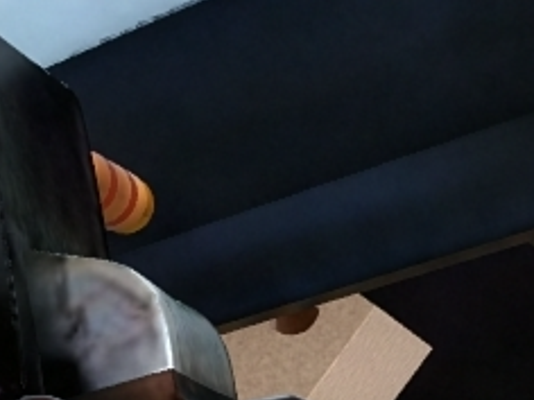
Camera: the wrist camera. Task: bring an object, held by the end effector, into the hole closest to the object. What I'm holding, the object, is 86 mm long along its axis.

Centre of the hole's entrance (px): (290, 305)
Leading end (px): (128, 206)
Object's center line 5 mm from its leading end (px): (111, 197)
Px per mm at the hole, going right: 5.6
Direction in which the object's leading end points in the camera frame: [0.47, 0.28, 0.83]
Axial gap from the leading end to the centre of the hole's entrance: 75 mm
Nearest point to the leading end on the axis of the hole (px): (118, 198)
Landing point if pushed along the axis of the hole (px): (298, 312)
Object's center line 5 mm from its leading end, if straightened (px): (112, 196)

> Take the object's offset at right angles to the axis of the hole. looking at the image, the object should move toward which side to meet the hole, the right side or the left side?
the left side

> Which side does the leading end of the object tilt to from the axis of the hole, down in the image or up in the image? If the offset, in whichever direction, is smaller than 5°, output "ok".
ok

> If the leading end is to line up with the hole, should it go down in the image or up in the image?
Up
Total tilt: 2°
